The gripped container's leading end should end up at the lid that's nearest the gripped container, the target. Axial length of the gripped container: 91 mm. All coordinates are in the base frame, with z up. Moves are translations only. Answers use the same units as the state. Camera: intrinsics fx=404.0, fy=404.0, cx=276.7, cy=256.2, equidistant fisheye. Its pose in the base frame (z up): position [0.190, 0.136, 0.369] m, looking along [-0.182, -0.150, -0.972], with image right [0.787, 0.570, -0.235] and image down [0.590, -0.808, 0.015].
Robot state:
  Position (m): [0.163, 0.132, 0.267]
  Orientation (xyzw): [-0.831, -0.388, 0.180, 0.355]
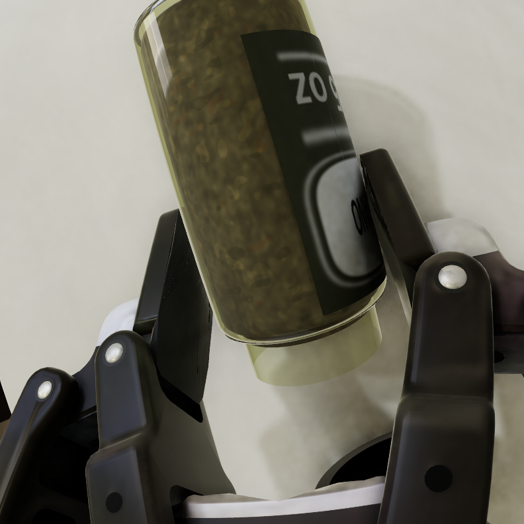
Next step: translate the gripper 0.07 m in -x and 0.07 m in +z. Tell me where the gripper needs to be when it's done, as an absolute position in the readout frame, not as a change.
[0.093, 0.132, 0.337]
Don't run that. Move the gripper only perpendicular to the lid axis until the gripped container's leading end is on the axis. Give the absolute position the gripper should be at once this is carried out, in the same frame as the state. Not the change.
[0.165, 0.136, 0.269]
